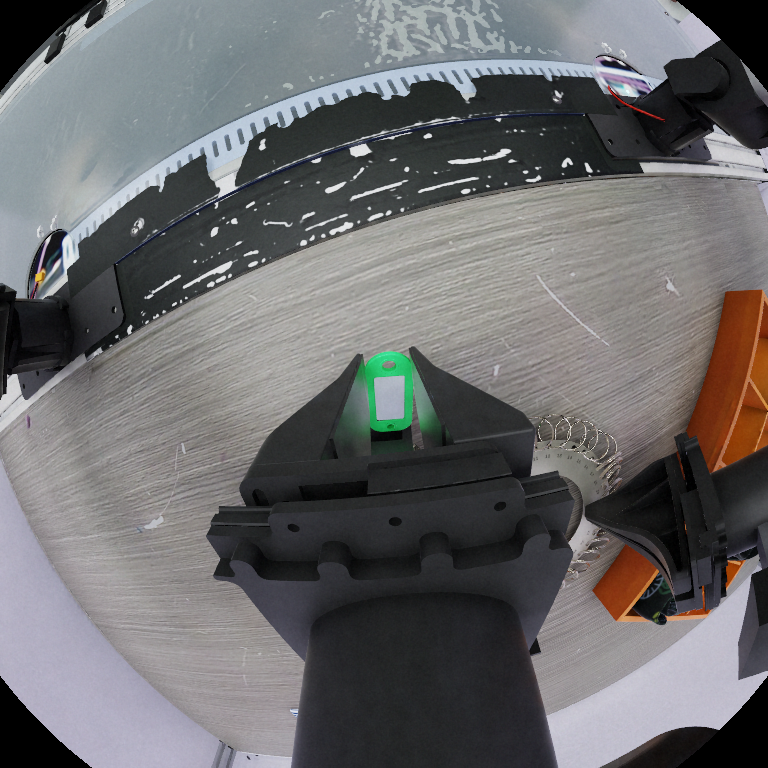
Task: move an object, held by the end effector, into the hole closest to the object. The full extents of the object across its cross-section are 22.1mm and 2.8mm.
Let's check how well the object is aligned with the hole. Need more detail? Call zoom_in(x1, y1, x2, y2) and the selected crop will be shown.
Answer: zoom_in(310, 350, 440, 480)
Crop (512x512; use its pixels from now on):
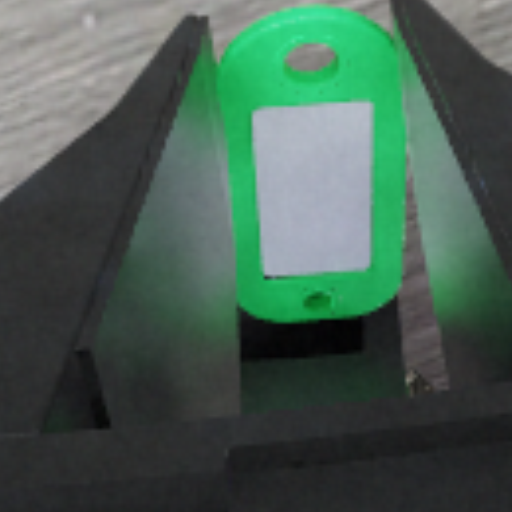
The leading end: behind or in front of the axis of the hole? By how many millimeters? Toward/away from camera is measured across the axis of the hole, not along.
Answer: 0.3 mm in front
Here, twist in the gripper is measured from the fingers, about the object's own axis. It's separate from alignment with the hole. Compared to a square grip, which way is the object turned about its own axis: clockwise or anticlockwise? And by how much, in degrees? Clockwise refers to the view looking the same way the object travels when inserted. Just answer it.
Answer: 2° anticlockwise
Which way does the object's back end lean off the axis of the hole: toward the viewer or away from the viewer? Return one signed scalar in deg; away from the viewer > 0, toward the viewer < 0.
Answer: +2
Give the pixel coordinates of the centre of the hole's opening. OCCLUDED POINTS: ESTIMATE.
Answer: [268, 339]
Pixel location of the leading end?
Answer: [318, 315]
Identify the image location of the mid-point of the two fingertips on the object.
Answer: [312, 50]
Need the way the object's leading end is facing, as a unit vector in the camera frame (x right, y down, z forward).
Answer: [0.03, 0.75, 0.66]
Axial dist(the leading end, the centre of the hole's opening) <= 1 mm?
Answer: No
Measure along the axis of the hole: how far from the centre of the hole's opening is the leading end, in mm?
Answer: 5.2 mm
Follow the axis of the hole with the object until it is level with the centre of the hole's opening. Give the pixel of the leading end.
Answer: [318, 338]
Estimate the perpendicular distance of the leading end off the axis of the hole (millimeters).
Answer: 6.8
